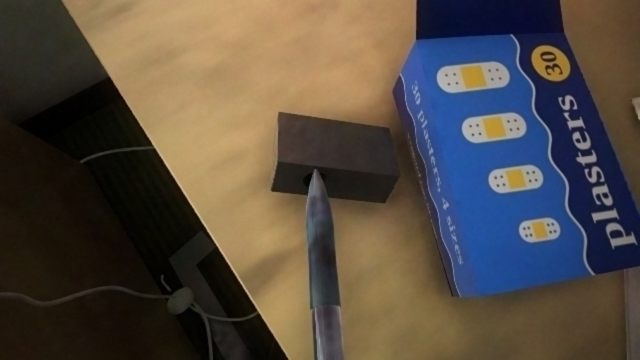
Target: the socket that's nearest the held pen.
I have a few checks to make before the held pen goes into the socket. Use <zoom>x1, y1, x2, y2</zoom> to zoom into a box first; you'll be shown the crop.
<zoom>250, 130, 370, 250</zoom>
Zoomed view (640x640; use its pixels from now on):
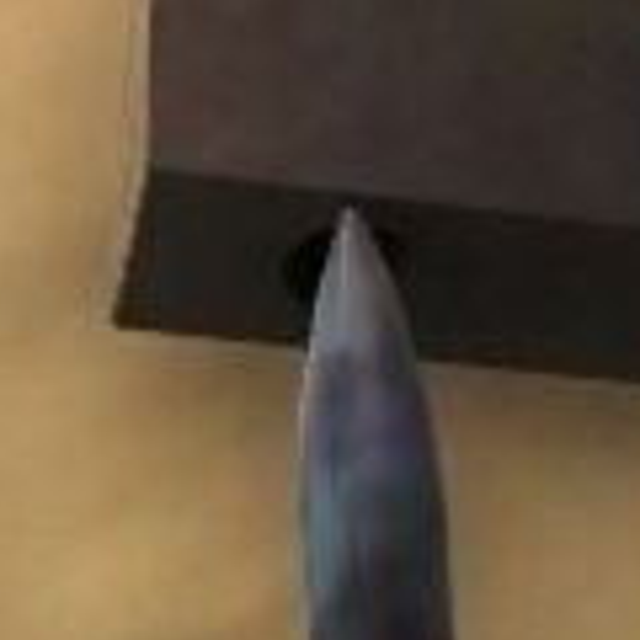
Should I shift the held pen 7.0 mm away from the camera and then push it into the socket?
No. Tilt the held pen's rear end 14° toward the camera, pivoting on its leading end. Then make that move, and push it straight in.
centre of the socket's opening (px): (350, 271)
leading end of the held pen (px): (351, 213)
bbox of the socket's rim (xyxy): [282, 226, 418, 315]
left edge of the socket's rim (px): (282, 275)
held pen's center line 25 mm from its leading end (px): (374, 548)
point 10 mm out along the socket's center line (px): (357, 378)
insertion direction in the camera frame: [-0.05, -0.75, 0.66]
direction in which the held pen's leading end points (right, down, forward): [-0.07, -0.89, 0.46]
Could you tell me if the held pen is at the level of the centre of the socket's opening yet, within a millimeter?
yes
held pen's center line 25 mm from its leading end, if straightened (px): (369, 503)
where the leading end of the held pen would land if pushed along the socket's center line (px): (350, 205)
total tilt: 14°
